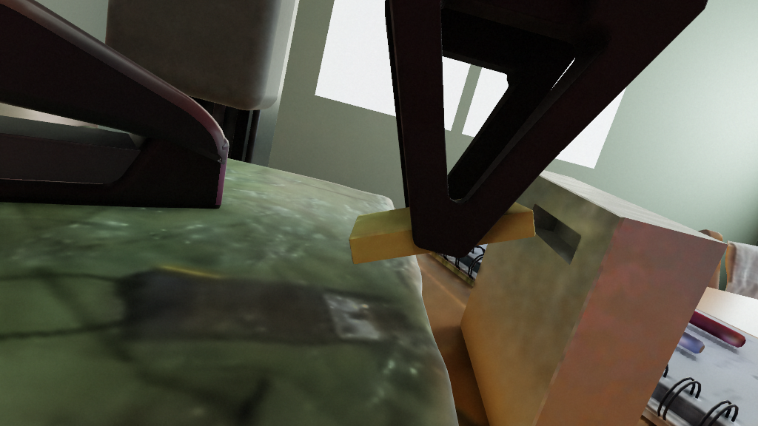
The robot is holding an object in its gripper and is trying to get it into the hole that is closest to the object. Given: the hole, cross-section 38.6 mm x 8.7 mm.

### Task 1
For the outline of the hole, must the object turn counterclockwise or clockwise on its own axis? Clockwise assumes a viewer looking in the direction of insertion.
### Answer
clockwise
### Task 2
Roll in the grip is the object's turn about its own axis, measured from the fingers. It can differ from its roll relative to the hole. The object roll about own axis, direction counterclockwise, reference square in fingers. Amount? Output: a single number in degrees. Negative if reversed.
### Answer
0
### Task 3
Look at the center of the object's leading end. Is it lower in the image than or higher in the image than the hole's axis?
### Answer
higher
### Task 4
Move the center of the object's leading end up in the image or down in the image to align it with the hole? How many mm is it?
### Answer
2.8 mm down
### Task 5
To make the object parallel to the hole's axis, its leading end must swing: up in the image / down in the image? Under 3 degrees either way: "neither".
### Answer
down
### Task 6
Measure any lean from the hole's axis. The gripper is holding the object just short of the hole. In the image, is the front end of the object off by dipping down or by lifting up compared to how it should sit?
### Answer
up
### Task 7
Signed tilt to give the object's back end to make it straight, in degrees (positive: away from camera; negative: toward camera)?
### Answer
-2°
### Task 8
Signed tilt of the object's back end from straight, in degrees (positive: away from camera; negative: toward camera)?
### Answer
+2°
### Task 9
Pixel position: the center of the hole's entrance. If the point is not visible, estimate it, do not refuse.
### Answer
(550, 229)
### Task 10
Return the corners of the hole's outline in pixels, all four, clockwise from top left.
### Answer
(535, 202), (581, 236), (570, 265), (526, 225)
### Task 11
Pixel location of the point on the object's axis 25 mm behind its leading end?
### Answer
(435, 223)
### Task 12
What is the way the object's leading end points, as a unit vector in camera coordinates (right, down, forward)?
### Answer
[0.99, -0.15, -0.03]
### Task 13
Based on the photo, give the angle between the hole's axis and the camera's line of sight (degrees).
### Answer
66
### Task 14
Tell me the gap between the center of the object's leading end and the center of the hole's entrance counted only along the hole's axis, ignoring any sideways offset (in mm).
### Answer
12.6
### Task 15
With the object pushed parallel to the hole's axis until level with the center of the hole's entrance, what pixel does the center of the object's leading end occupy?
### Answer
(553, 221)
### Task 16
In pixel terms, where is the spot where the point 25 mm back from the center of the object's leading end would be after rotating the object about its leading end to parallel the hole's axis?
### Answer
(437, 191)
